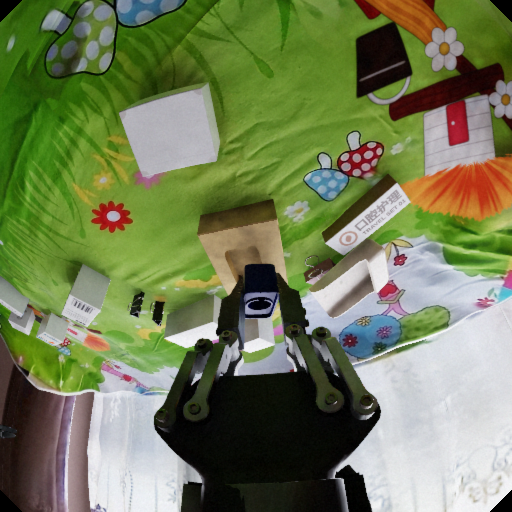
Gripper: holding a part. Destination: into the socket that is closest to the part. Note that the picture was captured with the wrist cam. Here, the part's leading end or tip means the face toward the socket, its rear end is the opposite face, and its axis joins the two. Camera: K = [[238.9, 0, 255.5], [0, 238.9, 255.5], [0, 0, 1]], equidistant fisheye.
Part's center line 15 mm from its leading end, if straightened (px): (258, 294)
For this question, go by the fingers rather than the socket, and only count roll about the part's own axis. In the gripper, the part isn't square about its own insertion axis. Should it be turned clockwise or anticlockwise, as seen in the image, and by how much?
anticlockwise, 11°
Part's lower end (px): (257, 278)
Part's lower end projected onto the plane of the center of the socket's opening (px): (256, 267)
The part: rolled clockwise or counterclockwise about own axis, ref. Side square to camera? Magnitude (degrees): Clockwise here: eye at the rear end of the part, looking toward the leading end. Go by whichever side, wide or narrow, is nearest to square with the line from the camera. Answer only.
7° clockwise
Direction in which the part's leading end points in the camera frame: [-0.06, -0.80, 0.59]
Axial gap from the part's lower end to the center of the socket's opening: 11.8 mm
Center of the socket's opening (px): (246, 268)
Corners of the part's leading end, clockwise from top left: (243, 262), (275, 262), (268, 292), (242, 292)
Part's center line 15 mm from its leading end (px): (258, 295)
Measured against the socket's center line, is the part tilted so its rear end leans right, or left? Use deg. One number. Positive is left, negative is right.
0
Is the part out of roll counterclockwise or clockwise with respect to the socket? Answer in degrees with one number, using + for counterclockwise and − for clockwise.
-15
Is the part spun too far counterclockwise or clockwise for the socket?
Clockwise
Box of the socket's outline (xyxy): [222, 244, 267, 287]
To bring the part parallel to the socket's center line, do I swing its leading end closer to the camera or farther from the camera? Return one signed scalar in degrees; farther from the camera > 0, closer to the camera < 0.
+6
